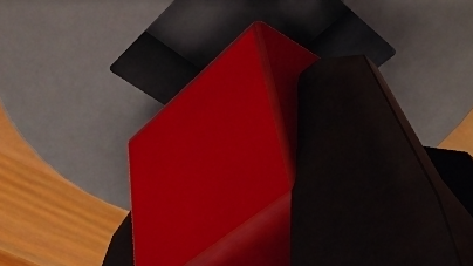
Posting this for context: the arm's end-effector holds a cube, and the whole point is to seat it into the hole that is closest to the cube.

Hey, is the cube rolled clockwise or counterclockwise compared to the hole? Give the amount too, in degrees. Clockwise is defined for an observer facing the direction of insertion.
3° counterclockwise

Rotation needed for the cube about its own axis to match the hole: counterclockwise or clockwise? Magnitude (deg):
3° clockwise

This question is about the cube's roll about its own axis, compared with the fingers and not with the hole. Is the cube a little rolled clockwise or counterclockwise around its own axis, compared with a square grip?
counterclockwise

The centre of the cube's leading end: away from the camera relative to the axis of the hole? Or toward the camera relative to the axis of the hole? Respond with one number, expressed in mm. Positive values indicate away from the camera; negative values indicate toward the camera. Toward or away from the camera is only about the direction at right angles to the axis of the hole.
+5.4

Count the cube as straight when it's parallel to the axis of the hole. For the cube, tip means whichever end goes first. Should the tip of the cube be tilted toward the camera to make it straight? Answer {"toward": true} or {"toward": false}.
{"toward": false}

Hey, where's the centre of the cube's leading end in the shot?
[261, 119]

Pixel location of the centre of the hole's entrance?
[254, 60]

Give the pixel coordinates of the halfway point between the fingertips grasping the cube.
[278, 177]

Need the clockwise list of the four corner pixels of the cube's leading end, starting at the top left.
[125, 136], [254, 13], [395, 103], [266, 196]

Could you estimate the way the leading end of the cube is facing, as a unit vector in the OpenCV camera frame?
[-0.11, -0.79, 0.60]

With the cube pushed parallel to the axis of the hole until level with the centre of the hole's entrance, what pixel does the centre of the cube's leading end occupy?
[254, 88]
